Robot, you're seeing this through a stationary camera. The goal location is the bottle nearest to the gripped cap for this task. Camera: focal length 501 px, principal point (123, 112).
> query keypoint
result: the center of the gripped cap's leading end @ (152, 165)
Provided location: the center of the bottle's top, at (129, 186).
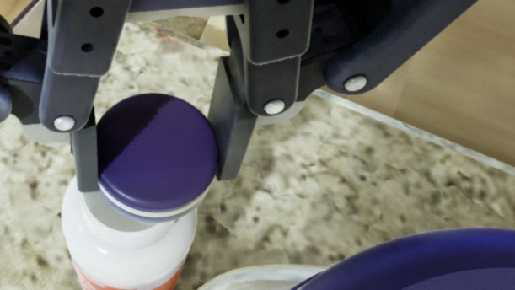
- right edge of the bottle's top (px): (181, 190)
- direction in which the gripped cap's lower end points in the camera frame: [-0.02, 0.51, 0.86]
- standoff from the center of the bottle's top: 3.3 mm
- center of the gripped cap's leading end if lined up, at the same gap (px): (129, 182)
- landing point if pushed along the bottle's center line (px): (151, 169)
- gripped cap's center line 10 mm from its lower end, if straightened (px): (153, 151)

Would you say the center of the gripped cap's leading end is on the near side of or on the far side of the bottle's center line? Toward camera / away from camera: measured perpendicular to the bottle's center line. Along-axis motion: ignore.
far side

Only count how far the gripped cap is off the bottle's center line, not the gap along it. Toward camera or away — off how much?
6.7 mm away from the camera.

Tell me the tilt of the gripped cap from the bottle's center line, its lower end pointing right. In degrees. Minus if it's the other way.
-1

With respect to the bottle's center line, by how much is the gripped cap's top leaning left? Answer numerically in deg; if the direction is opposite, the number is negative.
-1

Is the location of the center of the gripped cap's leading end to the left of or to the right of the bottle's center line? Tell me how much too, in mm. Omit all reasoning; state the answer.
7.0 mm right

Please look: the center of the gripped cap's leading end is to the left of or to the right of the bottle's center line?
right
